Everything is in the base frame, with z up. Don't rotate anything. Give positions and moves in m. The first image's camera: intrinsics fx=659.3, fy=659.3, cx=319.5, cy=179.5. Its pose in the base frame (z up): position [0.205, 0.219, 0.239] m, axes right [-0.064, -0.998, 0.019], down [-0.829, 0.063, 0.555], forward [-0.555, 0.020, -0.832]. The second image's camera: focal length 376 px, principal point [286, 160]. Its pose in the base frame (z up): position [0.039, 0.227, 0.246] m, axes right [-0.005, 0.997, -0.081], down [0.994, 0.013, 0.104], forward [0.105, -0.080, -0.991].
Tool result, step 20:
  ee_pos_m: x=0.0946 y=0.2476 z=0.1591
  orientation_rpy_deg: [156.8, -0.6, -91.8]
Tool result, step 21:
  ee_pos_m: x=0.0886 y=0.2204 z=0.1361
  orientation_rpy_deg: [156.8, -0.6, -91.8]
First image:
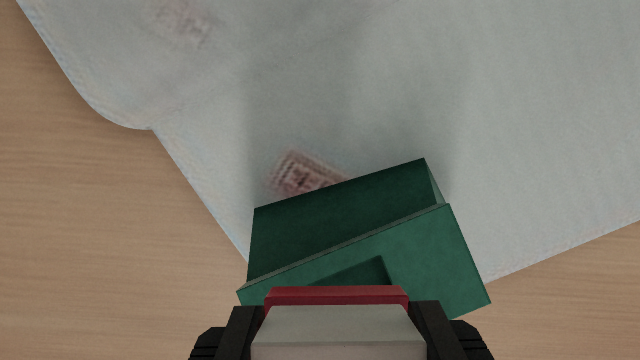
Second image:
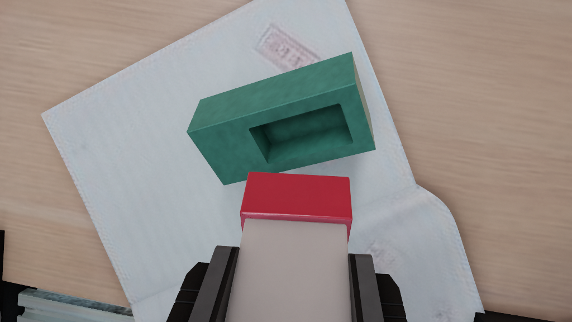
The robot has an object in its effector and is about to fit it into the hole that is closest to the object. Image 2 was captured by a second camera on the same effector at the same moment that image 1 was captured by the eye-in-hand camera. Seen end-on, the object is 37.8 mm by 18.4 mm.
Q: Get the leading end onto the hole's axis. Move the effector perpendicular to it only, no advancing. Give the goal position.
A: x=0.0867 y=0.2205 z=0.1375
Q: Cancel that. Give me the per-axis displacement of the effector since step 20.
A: x=-0.0060 y=-0.0272 z=-0.0230
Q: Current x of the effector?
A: 0.0886 m
